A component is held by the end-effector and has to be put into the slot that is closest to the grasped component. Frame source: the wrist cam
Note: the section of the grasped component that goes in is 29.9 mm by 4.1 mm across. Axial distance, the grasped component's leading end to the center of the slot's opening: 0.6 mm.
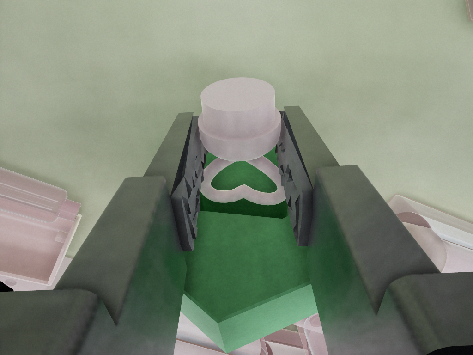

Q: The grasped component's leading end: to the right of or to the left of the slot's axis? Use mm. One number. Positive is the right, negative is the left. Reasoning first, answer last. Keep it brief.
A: Leading end at (244, 202), slot at (239, 204)
Gap along the axis ≈ 0.6 mm
Pushed straight in, it lands at (244, 203)
Its miss has a component of 5.3 px to the right
Scale that way ≈ 2.96 px/mm
Offset = 5.3 / 2.96 = 1.8 mm
So: 1.8
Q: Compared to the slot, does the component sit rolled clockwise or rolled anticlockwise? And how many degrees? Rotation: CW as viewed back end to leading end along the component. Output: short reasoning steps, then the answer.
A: Across its leading end, its midline runs from (209, 200) to (280, 204)
Matched to the slot, that would run from (209, 199) to (280, 204)
So it's rolled about 1° anticlockwise
So: anticlockwise, 1°
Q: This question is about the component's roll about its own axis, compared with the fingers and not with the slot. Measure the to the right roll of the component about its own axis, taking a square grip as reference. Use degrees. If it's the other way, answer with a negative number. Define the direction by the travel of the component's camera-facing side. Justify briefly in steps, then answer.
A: Across its leading end, its midline runs from (209, 200) to (280, 204)
Square in the fingers, that would run from (208, 203) to (280, 200)
So it's rolled about 9° to the left
So: -9
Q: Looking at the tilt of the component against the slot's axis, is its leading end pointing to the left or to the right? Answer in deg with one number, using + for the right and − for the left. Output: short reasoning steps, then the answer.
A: Leading end at (244, 202)
30 mm back along its center line: (239, 125)
If it were straight, that would be at (241, 131)
The difference has a component of 1.2 px to the left
At about 3.75 px/mm, that's 1.2 / 3.75 = 0.3 mm
Its back end leans asin(0.3 / 30) = 1° that way, so its leading end points to the right
So: 1
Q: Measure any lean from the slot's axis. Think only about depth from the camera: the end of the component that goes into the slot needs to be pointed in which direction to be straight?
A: Away from the camera
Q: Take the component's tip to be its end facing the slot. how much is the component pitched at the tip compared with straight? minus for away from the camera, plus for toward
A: +5°
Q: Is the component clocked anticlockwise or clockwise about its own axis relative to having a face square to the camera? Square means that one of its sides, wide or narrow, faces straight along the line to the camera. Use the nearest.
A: clockwise
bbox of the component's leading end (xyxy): [209, 196, 280, 207]
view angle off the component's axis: 44°
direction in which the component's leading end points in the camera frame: [0.06, 0.75, 0.66]
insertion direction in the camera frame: [0.05, 0.68, 0.73]
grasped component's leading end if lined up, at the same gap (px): (239, 203)
